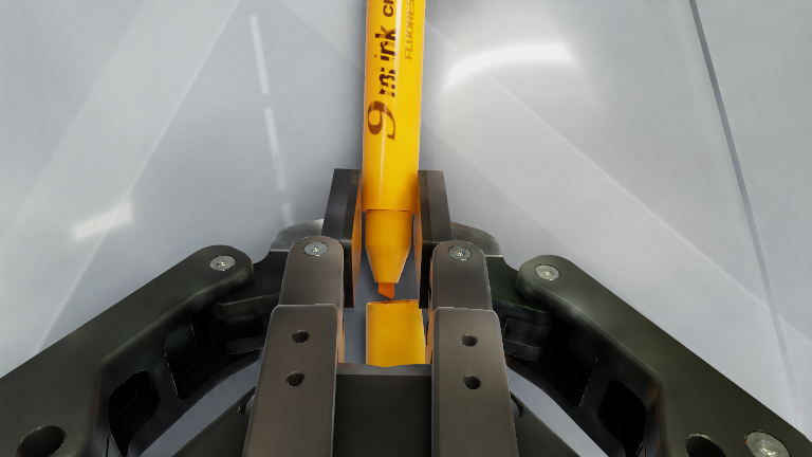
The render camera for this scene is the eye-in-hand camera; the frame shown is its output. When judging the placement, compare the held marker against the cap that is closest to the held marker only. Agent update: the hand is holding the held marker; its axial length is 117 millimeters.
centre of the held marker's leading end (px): (387, 299)
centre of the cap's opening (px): (393, 301)
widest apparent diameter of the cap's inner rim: 46 px
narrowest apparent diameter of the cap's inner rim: 3 px
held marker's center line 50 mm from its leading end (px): (393, 134)
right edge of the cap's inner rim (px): (416, 300)
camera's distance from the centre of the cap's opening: 15.7 cm
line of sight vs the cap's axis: 86°
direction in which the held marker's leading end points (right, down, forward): [-0.03, 1.00, -0.05]
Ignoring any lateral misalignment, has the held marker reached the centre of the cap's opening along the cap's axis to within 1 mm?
yes
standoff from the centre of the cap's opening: 1 mm
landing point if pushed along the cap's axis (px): (387, 301)
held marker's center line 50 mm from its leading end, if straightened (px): (379, 135)
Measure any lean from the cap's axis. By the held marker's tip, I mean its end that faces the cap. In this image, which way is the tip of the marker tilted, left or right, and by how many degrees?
Left, 5 degrees
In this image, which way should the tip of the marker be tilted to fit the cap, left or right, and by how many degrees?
Right, 5 degrees
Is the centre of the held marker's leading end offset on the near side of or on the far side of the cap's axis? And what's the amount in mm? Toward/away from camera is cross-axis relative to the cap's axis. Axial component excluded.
Unclear from this view: somewhere between 1 mm to the near side and 20 mm to the far side. I'd look again from closer, or from another side.
